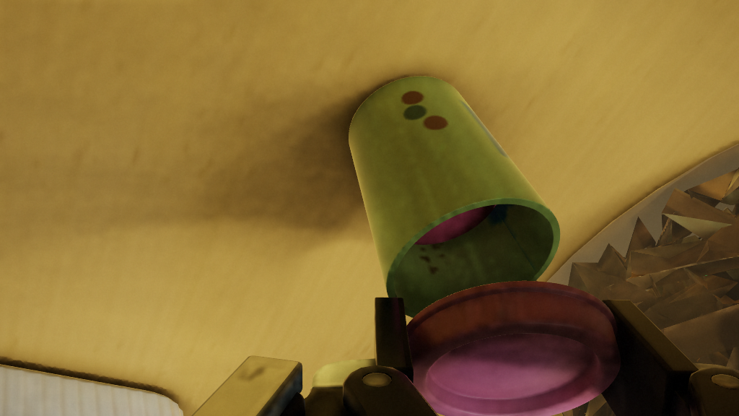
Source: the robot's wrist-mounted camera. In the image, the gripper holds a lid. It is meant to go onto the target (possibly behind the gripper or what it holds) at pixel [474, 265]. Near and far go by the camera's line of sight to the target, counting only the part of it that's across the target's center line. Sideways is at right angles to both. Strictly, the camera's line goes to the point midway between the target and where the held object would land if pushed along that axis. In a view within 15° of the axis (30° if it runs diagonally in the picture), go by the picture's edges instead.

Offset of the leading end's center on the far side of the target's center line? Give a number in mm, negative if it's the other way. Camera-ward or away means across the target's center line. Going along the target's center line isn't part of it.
5.0
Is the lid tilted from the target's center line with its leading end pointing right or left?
right
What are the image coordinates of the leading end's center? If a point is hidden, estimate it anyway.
(506, 341)
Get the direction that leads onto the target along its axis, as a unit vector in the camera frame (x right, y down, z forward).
[-0.26, -0.69, 0.67]
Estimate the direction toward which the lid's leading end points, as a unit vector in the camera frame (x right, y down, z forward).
[-0.01, -0.75, 0.66]
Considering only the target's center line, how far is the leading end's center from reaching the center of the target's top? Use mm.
19.3 mm
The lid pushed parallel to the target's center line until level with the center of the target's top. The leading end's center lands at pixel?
(475, 277)
